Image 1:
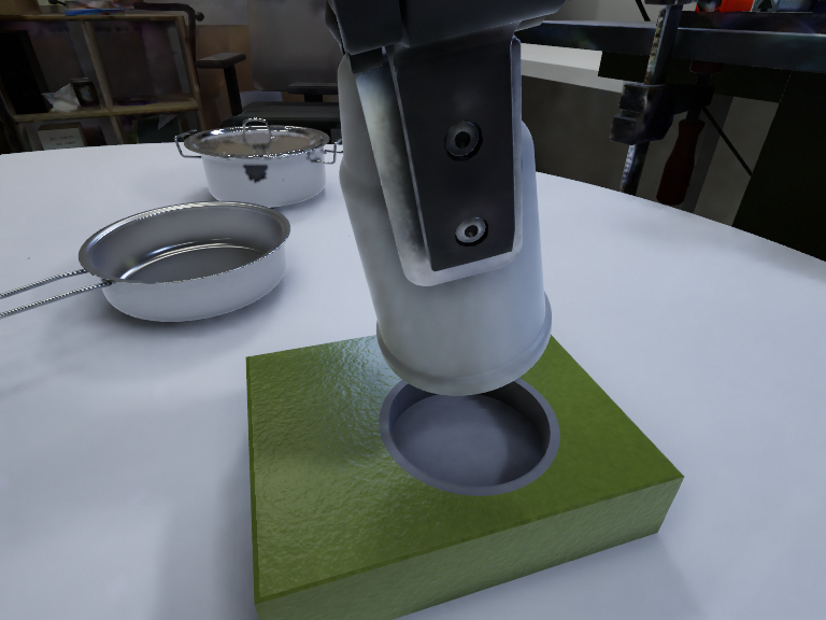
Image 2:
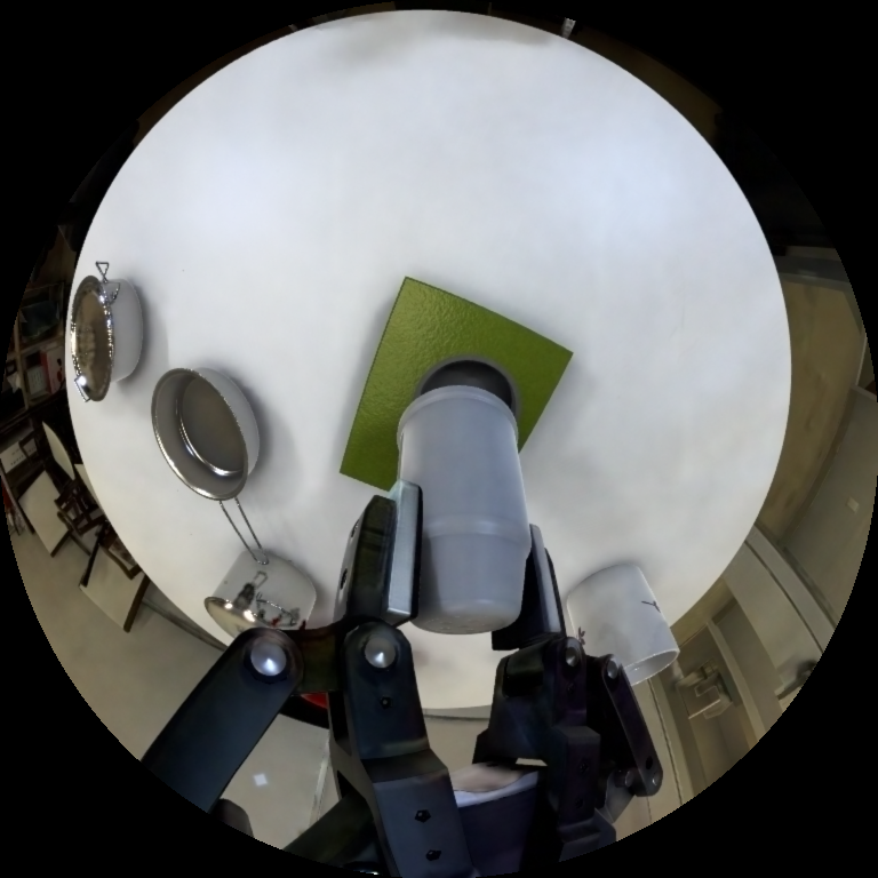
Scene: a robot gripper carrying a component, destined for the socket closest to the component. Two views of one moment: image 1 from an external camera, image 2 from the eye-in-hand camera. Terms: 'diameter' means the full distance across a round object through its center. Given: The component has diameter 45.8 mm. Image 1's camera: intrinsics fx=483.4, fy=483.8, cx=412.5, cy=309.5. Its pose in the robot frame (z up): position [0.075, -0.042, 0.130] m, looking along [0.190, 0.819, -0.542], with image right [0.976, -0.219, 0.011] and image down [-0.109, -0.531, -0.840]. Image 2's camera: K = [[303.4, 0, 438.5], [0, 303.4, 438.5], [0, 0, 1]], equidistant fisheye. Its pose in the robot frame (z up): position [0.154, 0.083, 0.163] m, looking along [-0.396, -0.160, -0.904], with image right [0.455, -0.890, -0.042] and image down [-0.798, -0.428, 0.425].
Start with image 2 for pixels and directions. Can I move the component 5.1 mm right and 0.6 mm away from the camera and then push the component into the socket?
Not yet. Tilt the component's rear end 16° towards the camera, pivoting on its leading end. Then make that move, and guide it straight in.
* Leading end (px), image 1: (463, 326)
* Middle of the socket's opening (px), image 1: (468, 418)
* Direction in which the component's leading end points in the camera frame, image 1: [0.19, 0.70, 0.69]
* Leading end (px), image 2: (457, 434)
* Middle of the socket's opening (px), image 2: (467, 408)
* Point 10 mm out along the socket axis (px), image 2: (468, 416)
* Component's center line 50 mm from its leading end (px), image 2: (462, 553)
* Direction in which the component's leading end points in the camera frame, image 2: [0.01, -0.66, 0.75]
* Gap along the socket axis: 30.3 mm
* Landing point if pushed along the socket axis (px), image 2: (456, 408)
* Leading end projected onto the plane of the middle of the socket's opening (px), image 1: (456, 409)
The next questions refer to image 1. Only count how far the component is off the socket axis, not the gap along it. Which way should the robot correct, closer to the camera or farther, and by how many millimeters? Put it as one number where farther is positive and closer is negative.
-3.5 mm
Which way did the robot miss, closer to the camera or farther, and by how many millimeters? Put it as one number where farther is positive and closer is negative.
+3.5 mm
